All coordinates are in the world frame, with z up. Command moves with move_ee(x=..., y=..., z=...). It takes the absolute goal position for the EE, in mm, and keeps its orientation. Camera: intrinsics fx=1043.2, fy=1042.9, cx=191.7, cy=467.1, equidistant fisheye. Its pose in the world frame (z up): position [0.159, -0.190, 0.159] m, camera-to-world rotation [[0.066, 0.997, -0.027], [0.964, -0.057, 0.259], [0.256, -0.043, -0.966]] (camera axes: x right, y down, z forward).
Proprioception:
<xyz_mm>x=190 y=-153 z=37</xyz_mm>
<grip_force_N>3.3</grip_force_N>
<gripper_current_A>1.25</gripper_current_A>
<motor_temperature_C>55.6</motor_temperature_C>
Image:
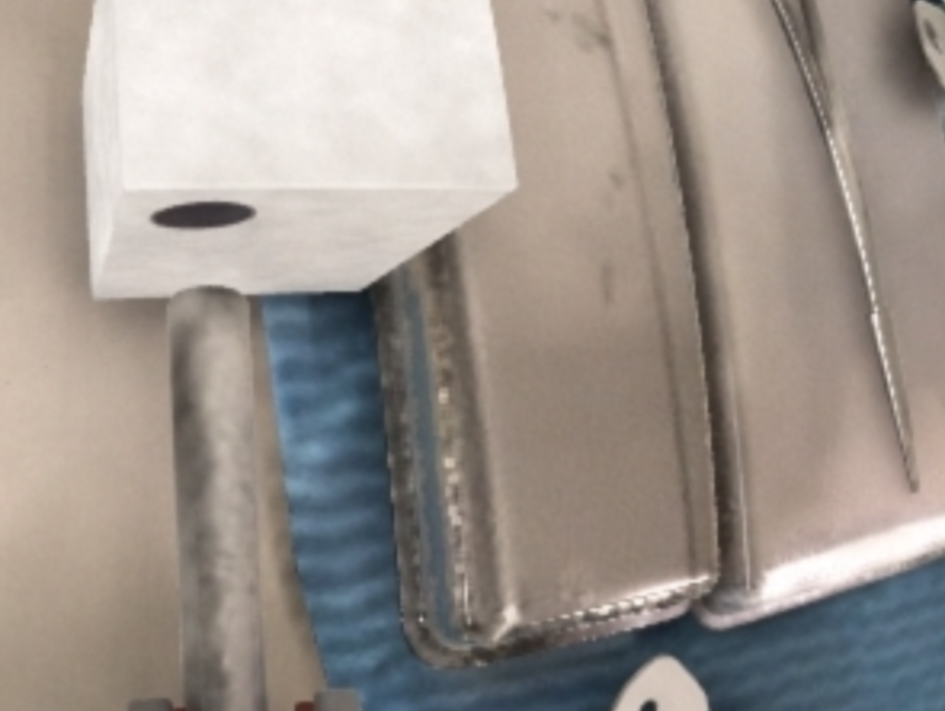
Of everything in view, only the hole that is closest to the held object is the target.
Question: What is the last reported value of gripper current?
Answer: 1.25 A

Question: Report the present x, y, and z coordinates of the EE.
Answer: x=190 y=-153 z=37
